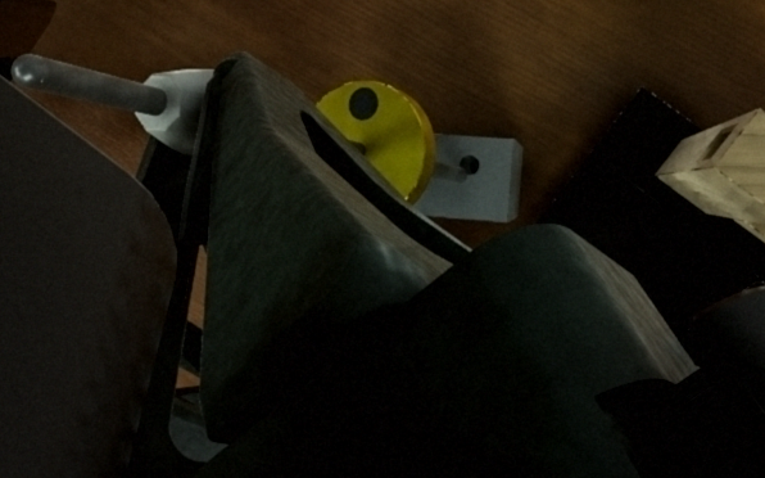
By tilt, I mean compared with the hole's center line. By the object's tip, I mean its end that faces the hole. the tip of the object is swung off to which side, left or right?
right
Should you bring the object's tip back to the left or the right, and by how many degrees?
The left, 13°
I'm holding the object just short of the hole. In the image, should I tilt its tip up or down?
Up
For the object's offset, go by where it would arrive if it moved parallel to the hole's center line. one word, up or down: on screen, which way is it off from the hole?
down
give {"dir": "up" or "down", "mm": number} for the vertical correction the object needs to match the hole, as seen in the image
{"dir": "up", "mm": 3}
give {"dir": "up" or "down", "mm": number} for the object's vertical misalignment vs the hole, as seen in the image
{"dir": "down", "mm": 3}
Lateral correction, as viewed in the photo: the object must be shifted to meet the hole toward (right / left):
Right
